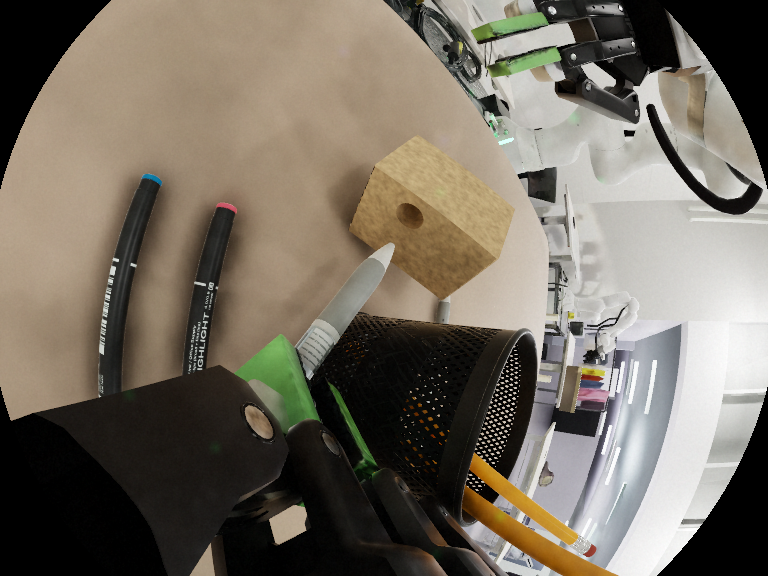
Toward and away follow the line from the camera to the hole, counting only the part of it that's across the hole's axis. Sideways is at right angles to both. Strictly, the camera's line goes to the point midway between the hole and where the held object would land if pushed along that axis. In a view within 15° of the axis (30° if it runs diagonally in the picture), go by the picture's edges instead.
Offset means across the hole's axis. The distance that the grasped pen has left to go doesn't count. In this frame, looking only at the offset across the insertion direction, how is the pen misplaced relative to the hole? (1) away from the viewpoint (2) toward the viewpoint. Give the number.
1
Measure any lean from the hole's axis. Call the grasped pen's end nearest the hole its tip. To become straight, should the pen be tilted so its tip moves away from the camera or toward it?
It should be tilted so its tip moves toward the camera.
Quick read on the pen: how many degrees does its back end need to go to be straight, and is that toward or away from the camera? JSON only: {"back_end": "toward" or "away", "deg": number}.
{"back_end": "away", "deg": 4.7}
